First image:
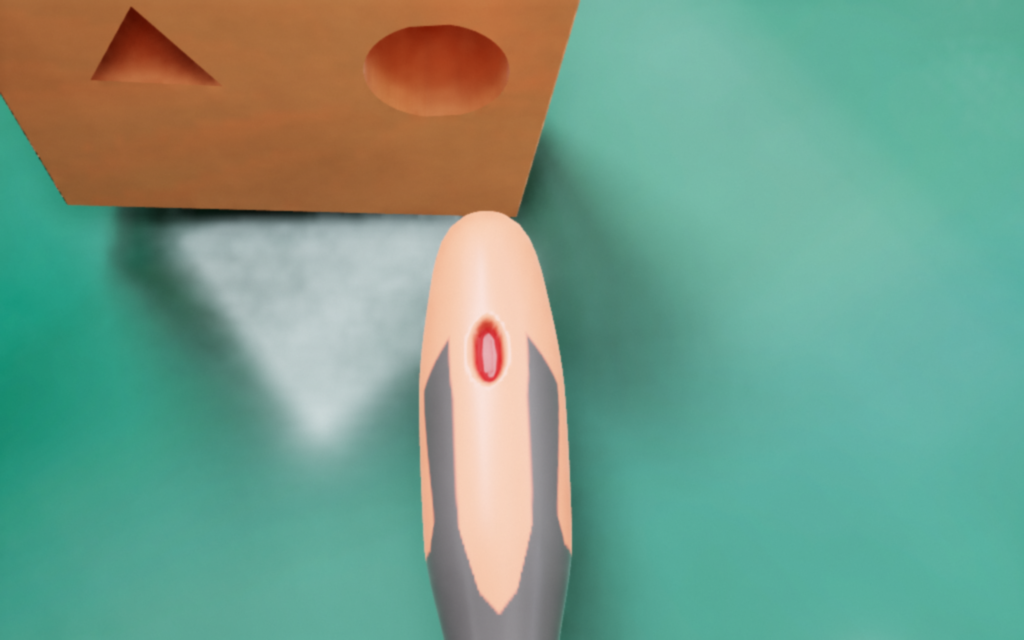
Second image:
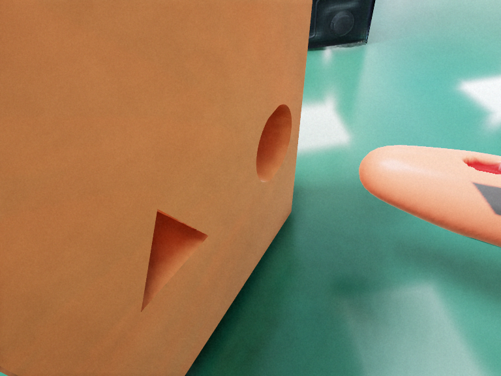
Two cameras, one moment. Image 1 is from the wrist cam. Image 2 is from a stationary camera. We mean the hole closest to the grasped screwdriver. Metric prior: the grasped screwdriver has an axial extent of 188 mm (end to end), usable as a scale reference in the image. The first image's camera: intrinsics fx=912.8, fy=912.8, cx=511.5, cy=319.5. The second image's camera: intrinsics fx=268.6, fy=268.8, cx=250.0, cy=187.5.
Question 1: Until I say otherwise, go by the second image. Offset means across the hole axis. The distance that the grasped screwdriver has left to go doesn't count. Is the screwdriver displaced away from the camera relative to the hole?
Yes
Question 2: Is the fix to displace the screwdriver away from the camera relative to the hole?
No
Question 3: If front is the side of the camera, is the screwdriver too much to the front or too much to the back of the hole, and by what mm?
Too much to the back, 10 mm.
